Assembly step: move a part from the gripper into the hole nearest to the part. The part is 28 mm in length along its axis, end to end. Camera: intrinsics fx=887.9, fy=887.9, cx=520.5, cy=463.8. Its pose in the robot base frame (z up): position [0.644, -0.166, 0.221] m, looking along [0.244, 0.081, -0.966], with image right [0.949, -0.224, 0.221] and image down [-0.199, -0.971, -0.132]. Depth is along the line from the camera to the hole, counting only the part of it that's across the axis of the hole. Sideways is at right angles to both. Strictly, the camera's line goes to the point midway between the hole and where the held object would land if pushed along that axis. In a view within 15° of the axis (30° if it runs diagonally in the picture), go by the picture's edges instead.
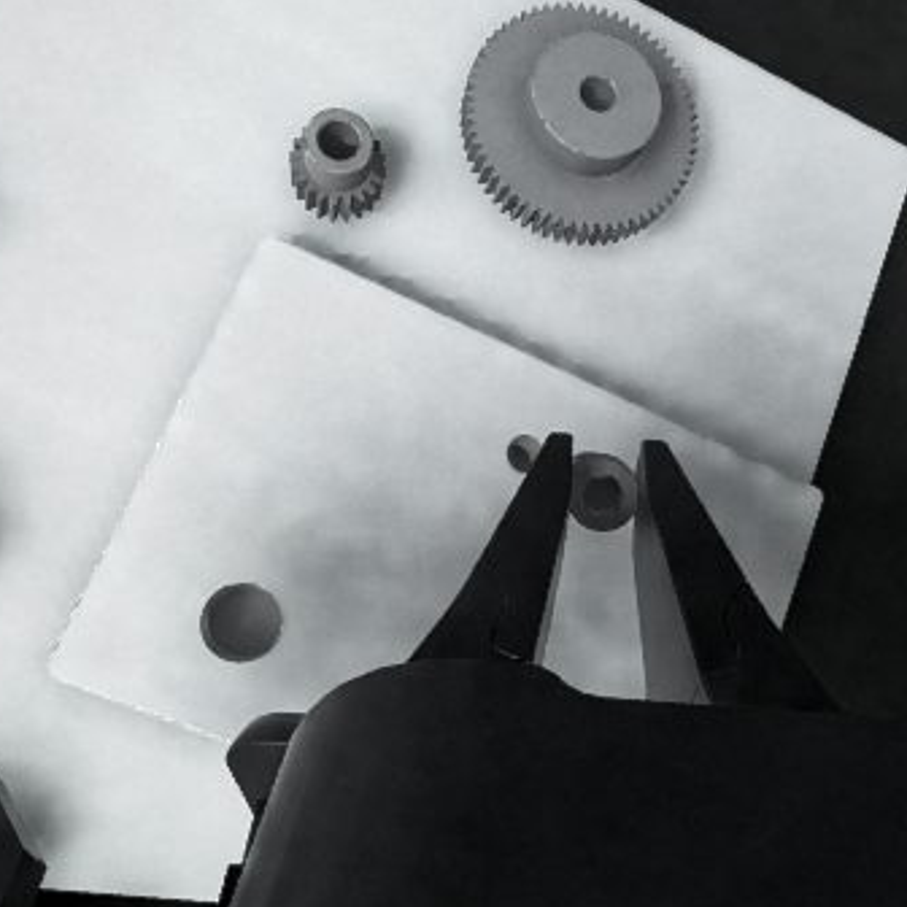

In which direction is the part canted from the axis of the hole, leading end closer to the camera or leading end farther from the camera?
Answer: farther

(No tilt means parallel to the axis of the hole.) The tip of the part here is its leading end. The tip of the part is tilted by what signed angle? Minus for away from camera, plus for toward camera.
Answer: -17.7°
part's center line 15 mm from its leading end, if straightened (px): (611, 460)
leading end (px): (587, 470)

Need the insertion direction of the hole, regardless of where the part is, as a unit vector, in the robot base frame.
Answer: [0.00, 0.00, -1.00]

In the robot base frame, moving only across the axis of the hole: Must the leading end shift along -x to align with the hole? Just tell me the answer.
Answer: yes
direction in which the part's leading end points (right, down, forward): [-0.02, -0.15, 0.99]
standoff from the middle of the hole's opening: 30.4 mm

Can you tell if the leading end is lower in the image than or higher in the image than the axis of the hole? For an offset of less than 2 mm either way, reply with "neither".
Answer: lower

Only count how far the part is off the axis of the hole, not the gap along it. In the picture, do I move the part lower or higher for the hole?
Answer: Move it higher in the picture.
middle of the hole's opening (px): (526, 453)
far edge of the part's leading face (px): (606, 461)
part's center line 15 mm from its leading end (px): (595, 482)

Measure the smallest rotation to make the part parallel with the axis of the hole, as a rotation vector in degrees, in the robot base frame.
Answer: [-14, 15, 0]

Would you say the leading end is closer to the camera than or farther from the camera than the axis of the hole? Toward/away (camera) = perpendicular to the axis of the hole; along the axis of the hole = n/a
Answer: farther

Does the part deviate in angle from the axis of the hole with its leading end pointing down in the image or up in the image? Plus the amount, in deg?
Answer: 9.1° up
